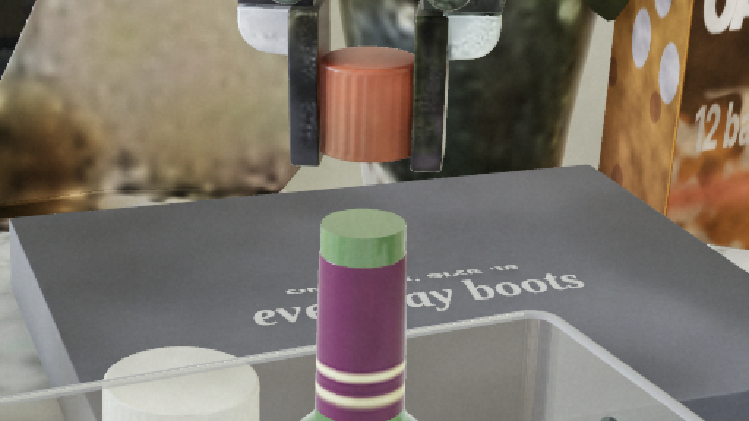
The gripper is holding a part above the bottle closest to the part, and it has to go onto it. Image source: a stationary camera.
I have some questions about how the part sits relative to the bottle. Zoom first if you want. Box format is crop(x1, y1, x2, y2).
crop(270, 0, 540, 270)
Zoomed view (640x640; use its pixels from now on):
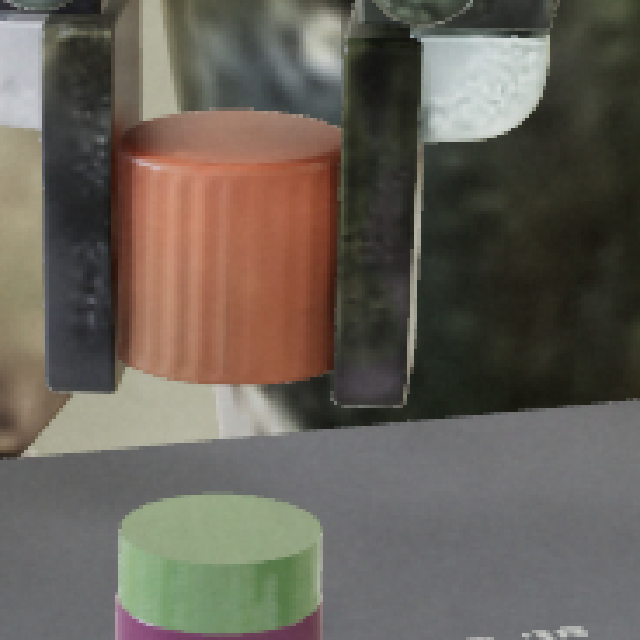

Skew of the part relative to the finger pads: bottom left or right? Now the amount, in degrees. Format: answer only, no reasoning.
0°

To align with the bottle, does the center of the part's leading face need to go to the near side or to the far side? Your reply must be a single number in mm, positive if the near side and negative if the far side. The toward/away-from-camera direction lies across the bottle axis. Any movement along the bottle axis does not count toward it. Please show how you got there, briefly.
Bottom at (232, 350), bottle at (221, 527)
Gap along the axis ≈ 20.4 mm
Pushed straight on, it lands at (228, 542)
Its miss has a component of 14.2 px to the near side
Scale that way ≈ 3.46 px/mm
Offset = 14.2 / 3.46 = 4.1 mm
=> -4.1

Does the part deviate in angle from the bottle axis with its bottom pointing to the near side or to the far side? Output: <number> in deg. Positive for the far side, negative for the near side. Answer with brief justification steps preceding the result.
If it were straight, the part would be seen about 72° from end-on
It's seen about 72° from end-on
Its back end leans 72 - 72 = 0°
=> 0

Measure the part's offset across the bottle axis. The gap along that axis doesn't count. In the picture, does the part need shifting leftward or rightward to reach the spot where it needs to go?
It needs shifting leftward.

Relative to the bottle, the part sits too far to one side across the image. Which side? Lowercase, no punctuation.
right
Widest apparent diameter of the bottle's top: 202 px
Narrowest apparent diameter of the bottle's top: 70 px
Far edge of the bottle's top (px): (221, 493)
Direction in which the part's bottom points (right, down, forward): [-0.02, 0.94, 0.34]
